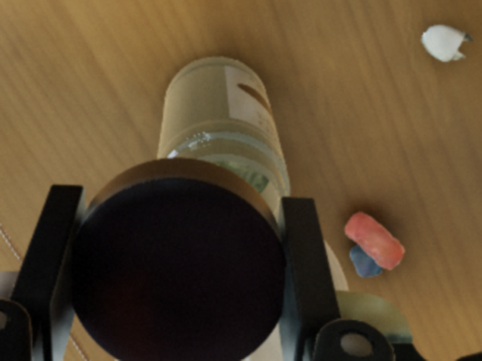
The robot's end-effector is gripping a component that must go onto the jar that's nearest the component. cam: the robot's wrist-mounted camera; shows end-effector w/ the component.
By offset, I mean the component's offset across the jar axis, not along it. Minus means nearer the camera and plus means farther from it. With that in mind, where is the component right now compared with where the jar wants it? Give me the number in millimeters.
-17.7 mm
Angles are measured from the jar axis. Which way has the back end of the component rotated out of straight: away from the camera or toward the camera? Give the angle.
Toward the camera, 6°
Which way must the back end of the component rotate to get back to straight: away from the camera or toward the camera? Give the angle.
Away from the camera, 6°
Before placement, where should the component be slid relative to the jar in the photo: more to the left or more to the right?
It should be slid more to the right.
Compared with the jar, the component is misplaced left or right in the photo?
Left
